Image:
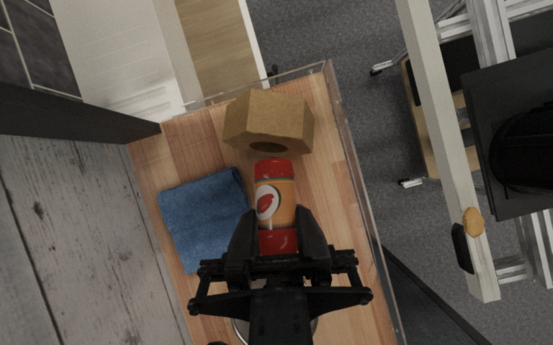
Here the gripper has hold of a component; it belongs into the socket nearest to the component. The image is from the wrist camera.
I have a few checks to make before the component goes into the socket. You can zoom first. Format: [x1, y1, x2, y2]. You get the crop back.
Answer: [150, 80, 360, 290]
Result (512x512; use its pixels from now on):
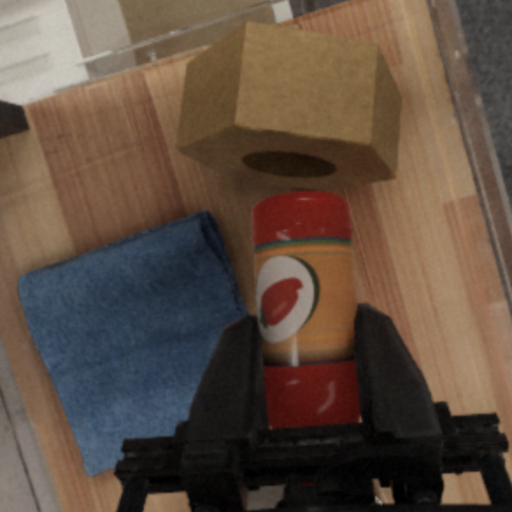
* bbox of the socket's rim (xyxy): [241, 151, 336, 177]
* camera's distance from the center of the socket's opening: 19.2 cm
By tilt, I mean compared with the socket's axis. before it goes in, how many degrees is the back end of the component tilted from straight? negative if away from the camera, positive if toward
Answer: +2.7°
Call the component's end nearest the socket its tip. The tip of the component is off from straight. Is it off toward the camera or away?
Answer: away
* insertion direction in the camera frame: [0.09, -0.99, 0.14]
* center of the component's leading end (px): [300, 200]
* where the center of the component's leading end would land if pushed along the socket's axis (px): [304, 154]
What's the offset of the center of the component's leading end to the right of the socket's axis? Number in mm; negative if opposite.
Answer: 5.1
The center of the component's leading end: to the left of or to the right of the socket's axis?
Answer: right
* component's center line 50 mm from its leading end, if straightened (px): [286, 348]
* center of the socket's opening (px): [289, 165]
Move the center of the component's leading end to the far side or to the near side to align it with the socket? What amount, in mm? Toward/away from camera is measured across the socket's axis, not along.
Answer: Hard to tell from this view: somewhere between 14.0 mm to the far side and 25.0 mm to the far side. A closer look or another angle would help.
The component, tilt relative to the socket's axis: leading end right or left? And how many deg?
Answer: left, 9.0 degrees
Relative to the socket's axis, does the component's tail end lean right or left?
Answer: right
